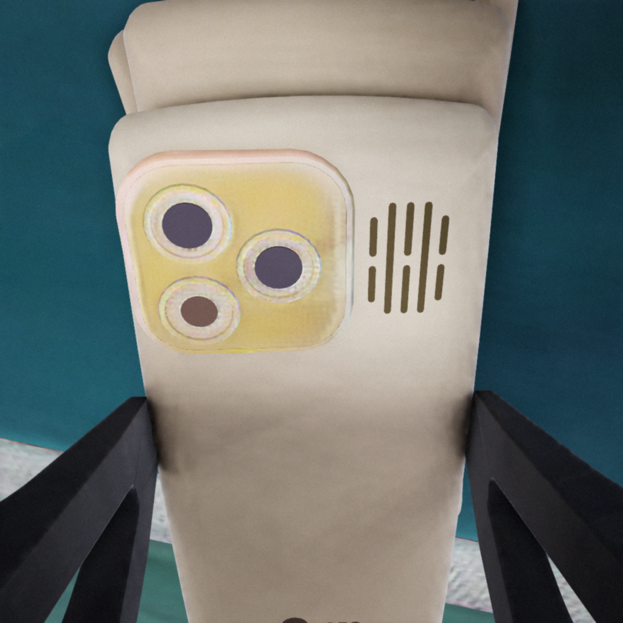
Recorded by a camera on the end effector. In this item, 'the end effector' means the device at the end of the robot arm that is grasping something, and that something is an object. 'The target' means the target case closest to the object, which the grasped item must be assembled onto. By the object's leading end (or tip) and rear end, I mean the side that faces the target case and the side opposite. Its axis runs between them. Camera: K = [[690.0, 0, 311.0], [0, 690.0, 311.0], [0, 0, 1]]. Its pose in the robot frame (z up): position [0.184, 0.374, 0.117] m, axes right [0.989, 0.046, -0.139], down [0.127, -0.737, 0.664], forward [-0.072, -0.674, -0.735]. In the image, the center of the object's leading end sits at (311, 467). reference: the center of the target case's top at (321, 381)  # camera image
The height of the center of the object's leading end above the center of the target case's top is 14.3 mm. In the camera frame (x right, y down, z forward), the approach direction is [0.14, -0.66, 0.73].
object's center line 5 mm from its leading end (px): (312, 488)
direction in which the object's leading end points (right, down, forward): [-0.02, -0.55, 0.84]
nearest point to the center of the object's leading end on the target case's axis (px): (310, 441)
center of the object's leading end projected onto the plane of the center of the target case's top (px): (321, 408)
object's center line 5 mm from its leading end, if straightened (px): (308, 490)
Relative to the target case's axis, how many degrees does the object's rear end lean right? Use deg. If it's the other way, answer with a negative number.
+8
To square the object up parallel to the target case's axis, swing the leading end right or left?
right
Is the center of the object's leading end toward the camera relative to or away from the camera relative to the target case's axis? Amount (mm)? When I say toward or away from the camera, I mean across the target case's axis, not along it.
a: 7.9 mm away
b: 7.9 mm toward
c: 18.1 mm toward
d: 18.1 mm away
a
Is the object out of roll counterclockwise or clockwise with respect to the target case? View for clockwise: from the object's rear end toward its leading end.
clockwise
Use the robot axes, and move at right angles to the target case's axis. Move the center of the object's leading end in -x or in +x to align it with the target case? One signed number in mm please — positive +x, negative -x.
-0.6
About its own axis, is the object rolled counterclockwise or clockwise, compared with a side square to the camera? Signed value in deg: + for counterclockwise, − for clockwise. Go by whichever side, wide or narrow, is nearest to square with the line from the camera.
0
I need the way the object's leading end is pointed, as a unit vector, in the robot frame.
[-0.15, -0.16, -0.97]
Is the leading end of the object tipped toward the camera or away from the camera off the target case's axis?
away
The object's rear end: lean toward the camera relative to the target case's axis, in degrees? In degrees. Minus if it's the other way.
+10
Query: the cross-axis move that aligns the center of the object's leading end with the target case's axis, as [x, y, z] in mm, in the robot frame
[-0.6, 8.0, 0.0]
